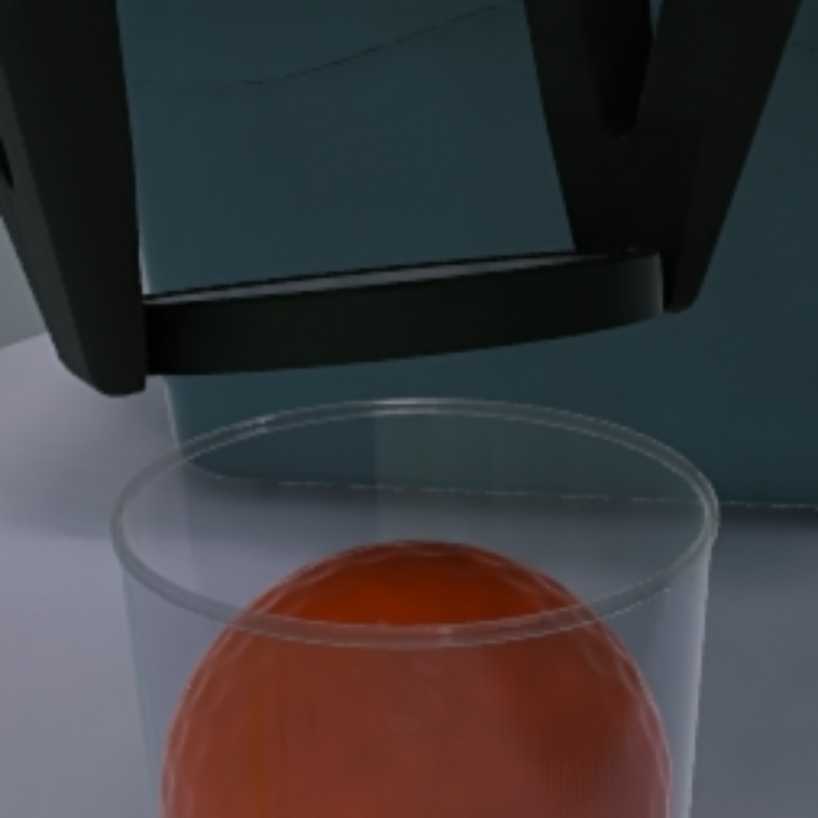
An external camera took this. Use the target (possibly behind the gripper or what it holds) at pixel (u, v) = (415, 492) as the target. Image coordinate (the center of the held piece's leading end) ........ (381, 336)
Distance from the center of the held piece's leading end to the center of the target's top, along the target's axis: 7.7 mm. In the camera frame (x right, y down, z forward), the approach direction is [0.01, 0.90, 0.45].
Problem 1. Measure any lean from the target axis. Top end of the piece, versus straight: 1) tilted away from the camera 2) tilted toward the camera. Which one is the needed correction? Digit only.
2
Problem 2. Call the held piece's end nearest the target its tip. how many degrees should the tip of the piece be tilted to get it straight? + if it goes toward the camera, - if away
-12°
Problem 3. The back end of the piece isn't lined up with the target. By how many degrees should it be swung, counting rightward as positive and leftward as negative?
+5°
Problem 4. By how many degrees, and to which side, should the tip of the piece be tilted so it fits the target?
5° to the left
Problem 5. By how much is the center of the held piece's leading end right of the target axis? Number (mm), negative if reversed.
-2.4
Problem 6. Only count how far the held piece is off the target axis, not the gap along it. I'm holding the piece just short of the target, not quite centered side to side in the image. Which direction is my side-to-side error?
Leftward.
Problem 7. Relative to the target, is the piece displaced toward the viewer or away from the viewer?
Away from the viewer
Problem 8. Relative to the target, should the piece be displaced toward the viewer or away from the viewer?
Toward the viewer
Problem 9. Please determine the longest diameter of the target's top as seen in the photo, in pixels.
611
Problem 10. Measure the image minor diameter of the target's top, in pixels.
232
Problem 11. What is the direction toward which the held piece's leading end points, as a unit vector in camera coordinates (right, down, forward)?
[0.10, 0.96, 0.26]
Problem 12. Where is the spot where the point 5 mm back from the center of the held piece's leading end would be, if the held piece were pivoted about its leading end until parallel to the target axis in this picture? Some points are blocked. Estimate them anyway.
(379, 277)
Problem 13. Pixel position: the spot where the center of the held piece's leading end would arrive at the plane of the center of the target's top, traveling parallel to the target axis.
(384, 423)
